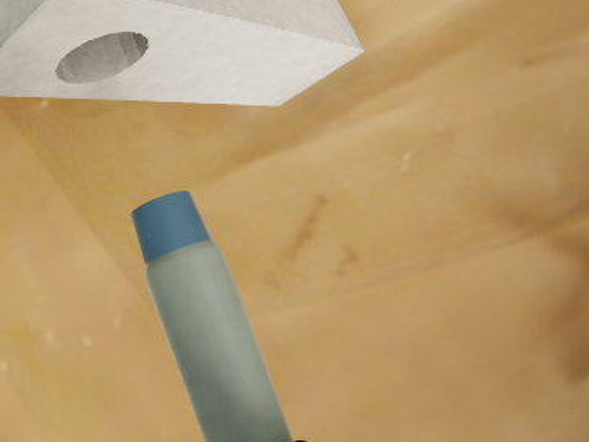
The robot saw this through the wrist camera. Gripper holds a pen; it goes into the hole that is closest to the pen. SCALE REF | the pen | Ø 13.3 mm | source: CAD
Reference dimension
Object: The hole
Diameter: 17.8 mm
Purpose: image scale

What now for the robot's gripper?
It's lined up and straight, so guide it straight in.
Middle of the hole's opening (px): (102, 59)
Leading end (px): (160, 204)
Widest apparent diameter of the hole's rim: 98 px
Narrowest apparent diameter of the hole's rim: 41 px
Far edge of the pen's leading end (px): (162, 210)
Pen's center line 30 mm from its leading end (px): (223, 372)
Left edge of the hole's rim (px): (56, 76)
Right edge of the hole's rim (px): (148, 41)
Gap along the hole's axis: 29 mm
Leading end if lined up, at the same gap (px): (157, 205)
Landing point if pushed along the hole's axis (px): (105, 57)
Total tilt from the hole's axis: 2°
